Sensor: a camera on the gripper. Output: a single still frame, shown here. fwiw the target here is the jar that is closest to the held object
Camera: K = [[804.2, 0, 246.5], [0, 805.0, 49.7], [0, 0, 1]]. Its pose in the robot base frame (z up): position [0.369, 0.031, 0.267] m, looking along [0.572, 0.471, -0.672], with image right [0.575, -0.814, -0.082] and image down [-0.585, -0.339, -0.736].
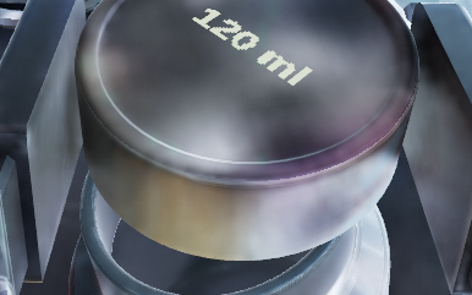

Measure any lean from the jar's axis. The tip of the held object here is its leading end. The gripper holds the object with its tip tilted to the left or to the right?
The tip is tilted to the left.

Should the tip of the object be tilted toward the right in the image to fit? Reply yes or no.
yes

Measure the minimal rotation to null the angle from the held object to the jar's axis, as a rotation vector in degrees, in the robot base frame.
[-6, -5, 0]

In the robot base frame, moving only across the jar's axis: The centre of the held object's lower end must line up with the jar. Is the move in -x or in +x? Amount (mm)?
-x, 2.9 mm

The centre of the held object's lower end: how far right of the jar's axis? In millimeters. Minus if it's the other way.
5.5

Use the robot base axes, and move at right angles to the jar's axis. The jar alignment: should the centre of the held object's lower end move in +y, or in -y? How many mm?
+y, 4.8 mm

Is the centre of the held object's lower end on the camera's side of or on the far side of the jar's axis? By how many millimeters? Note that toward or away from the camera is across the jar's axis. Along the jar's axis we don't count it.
camera's side, 1.1 mm

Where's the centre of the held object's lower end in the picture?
(243, 124)

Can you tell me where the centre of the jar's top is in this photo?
(216, 179)

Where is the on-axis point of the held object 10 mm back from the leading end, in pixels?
(247, 77)

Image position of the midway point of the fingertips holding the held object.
(248, 45)

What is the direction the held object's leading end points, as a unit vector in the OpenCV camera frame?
[-0.06, 0.75, 0.66]

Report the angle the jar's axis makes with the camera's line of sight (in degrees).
39°

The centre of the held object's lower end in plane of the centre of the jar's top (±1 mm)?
no

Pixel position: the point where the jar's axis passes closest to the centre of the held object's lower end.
(207, 125)

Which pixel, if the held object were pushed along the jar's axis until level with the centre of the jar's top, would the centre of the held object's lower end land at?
(250, 179)

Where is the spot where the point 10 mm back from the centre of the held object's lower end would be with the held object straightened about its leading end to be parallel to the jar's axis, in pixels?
(237, 78)

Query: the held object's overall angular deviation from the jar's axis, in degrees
8°
